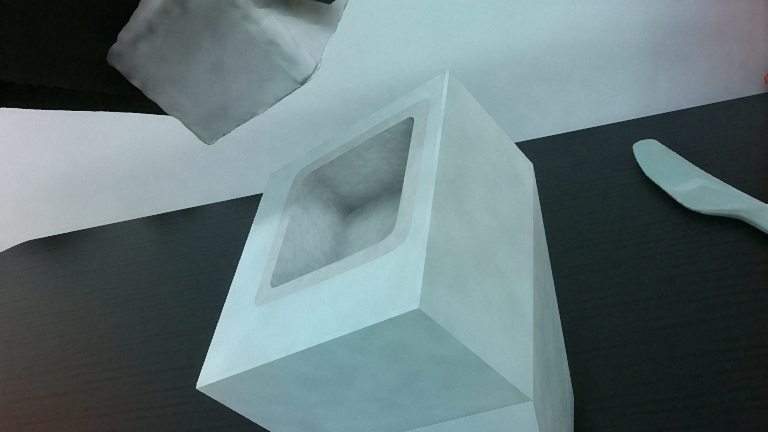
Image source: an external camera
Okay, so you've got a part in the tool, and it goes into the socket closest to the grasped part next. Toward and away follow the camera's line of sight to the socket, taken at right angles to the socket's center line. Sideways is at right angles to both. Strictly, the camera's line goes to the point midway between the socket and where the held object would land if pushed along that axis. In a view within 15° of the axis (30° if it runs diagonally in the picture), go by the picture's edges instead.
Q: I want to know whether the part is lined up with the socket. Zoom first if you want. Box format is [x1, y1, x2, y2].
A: [90, 0, 520, 430]
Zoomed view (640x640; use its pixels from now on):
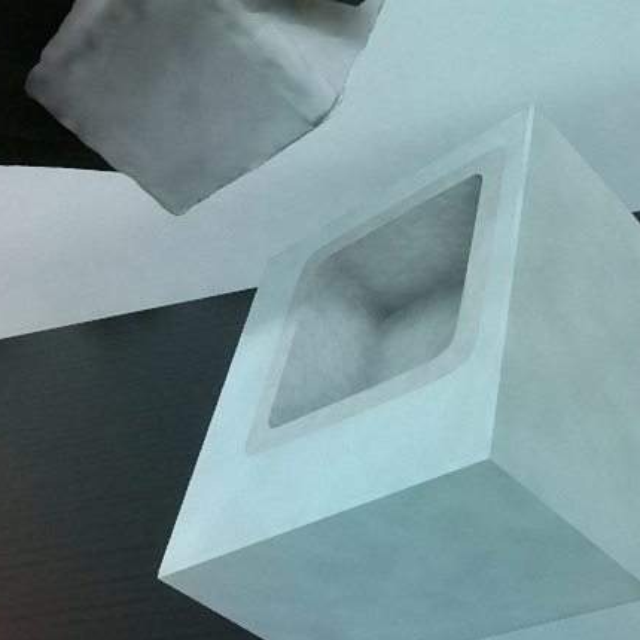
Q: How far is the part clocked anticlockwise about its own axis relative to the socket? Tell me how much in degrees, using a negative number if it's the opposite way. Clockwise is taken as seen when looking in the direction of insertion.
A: -3
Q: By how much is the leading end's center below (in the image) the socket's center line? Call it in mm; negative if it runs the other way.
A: -13.4
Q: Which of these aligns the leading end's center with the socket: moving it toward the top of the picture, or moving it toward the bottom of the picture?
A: down
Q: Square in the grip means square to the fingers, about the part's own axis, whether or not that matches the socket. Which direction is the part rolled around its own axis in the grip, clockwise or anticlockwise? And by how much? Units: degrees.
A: clockwise, 1°
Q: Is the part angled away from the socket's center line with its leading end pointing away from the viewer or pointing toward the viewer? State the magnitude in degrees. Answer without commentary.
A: toward, 1°
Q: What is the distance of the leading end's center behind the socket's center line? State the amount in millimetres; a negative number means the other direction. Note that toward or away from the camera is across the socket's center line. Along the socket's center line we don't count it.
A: -0.1
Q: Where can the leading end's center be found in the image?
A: [293, 97]
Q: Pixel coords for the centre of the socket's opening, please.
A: [375, 300]
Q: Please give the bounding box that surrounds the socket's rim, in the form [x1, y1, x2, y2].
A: [263, 167, 484, 435]
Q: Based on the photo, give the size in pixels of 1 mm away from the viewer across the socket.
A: 3.1
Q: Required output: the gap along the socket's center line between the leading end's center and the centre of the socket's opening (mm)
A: 29.5 mm
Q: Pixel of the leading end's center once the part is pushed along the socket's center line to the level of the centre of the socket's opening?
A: [436, 233]
